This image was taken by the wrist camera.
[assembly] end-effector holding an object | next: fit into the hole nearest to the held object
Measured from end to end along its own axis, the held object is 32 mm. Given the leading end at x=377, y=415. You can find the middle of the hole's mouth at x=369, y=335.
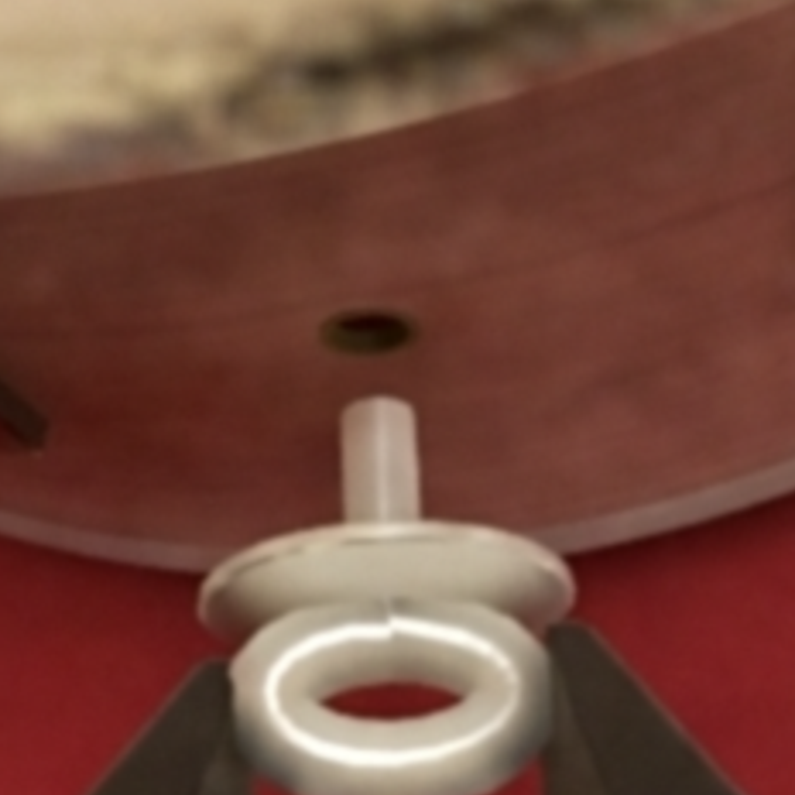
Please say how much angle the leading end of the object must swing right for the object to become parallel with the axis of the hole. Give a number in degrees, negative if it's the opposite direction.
-1

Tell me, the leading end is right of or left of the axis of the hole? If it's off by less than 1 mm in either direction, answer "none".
none

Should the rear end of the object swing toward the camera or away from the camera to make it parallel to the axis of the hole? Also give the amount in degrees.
away, 6°

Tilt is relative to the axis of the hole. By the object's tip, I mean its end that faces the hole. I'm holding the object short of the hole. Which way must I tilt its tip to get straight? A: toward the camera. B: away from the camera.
A

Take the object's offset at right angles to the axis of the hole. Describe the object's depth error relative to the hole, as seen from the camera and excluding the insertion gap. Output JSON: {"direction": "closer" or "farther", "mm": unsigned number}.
{"direction": "farther", "mm": 2.9}

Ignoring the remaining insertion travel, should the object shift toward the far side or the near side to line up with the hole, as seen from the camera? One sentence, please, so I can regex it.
It should shift toward the near side.

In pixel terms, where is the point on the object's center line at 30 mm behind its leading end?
x=395, y=790

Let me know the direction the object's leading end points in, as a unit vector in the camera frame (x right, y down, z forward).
[-0.04, -0.77, 0.63]

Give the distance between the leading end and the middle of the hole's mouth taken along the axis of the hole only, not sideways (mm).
5.6 mm

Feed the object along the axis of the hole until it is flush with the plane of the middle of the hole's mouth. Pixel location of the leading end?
x=373, y=350

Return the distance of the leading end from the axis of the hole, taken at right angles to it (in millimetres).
2.9 mm
